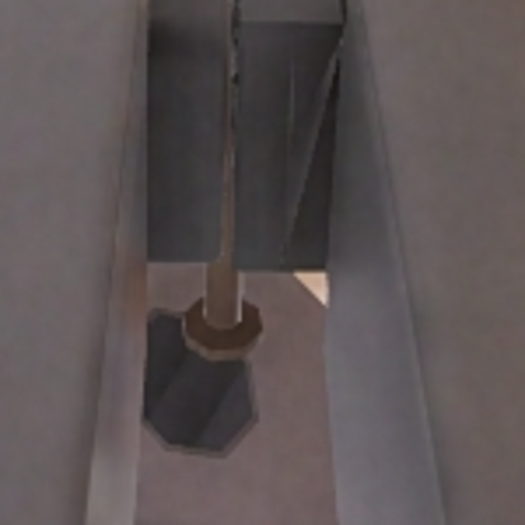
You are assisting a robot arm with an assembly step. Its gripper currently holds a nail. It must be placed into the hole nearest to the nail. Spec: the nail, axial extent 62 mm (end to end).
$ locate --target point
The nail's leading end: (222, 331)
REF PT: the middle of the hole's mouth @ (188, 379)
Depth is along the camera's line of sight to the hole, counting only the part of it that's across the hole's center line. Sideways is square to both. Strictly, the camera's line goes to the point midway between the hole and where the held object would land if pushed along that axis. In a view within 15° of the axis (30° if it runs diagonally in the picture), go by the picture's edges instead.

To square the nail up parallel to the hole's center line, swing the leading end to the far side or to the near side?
far side
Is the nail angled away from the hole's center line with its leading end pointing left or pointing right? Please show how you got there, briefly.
Leading end at (222, 331)
20 mm back along its center line: (228, 99)
If it were straight, that would be at (329, 154)
The difference has a component of 115.8 px left
At about 13.61 px/mm, that's 115.8 / 13.61 = 8.5 mm
Its back end leans asin(8.5 / 20) = 25° that way, so its leading end points right
So: right
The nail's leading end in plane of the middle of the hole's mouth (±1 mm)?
no
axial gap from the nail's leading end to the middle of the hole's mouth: 6.1 mm
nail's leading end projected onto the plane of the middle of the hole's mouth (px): (192, 380)
